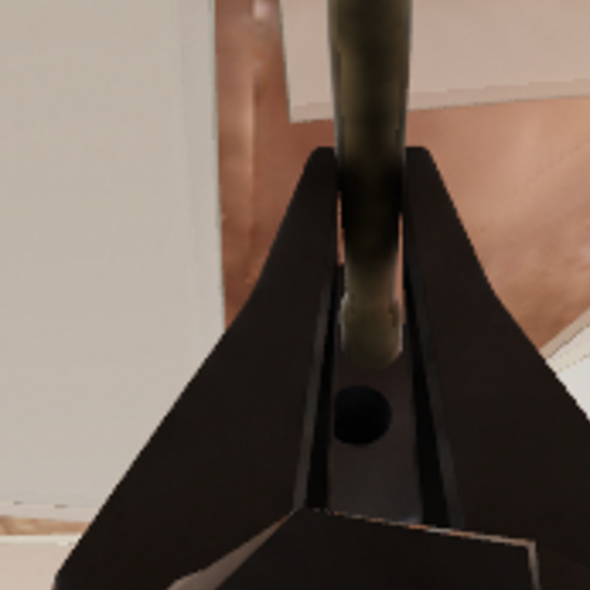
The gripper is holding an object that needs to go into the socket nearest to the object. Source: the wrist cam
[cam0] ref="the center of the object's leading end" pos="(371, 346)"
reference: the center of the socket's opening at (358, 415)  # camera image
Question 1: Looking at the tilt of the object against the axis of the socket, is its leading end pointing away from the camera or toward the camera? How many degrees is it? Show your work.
Leading end at (371, 346)
50 mm back along its center line: (370, 123)
If it were straight, that would be at (375, 141)
The difference has a component of 18.1 px away from the camera
At about 5.71 px/mm, that's 18.1 / 5.71 = 3.2 mm
Its rear end leans asin(3.2 / 50) = 4° that way, so its leading end points toward the camera
=> 4° toward
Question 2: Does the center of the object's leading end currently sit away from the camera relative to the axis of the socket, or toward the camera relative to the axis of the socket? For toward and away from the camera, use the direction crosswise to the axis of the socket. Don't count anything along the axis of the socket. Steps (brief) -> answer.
Leading end at (371, 346), socket at (358, 415)
Gap along the axis ≈ 20.0 mm
Pushed straight in, it lands at (370, 402)
Its miss has a component of 12.6 px away from the camera
Scale that way ≈ 4.83 px/mm
Offset = 12.6 / 4.83 = 2.6 mm
=> Away
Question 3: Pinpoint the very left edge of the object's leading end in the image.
(341, 346)
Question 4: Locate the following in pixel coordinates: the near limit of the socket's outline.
(357, 445)
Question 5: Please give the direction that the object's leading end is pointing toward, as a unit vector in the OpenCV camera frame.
[-0.01, 0.62, 0.78]
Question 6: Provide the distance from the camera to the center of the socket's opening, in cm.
18.0 cm
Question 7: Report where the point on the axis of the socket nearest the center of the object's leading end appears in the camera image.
(357, 360)
